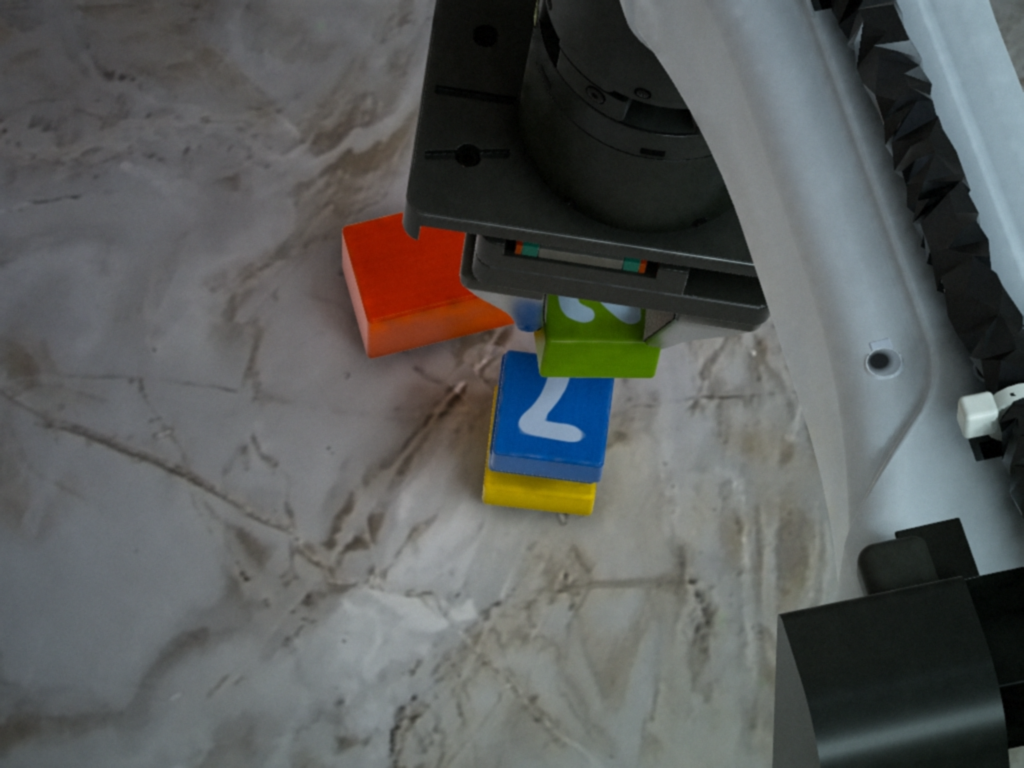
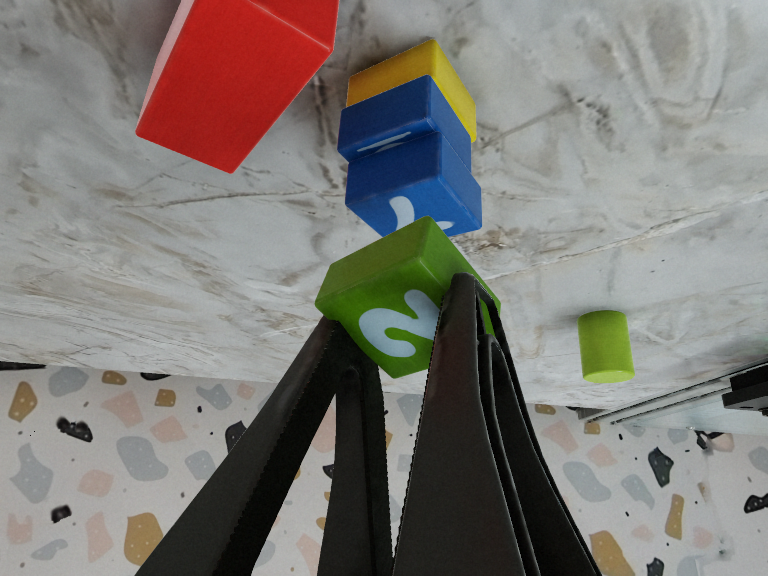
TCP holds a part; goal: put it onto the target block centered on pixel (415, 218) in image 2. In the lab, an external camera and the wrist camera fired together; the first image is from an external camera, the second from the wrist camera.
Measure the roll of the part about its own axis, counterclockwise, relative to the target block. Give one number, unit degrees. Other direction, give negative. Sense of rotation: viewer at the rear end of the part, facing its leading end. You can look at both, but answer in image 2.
10
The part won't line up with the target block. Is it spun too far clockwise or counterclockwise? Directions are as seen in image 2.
It's spun 10° too far counterclockwise.
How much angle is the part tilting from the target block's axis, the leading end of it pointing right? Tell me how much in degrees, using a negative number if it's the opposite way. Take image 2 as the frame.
9
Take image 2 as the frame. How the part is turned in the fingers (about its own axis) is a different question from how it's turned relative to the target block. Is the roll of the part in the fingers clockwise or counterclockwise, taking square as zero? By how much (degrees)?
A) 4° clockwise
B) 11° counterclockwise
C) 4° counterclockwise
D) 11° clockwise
B
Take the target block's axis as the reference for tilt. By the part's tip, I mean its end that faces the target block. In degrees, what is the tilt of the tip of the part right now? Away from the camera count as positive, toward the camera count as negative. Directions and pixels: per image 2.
+22°
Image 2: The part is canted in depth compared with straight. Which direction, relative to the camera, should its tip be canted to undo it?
Toward the camera
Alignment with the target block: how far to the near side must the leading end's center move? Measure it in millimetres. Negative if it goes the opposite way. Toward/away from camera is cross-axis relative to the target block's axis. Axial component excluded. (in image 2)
-12.7
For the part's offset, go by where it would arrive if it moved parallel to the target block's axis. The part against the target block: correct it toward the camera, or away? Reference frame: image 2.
away
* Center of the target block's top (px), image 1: [554, 407]
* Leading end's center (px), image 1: [590, 336]
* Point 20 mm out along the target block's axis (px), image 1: [558, 380]
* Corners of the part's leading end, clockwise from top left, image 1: [527, 292], [641, 294], [655, 380], [539, 379]
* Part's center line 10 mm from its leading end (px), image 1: [596, 308]
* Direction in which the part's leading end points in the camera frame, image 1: [-0.12, 0.66, 0.74]
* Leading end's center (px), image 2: [415, 282]
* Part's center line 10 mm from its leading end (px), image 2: [407, 313]
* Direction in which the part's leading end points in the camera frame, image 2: [0.21, -0.69, 0.69]
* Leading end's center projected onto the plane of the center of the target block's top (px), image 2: [417, 191]
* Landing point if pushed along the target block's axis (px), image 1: [585, 369]
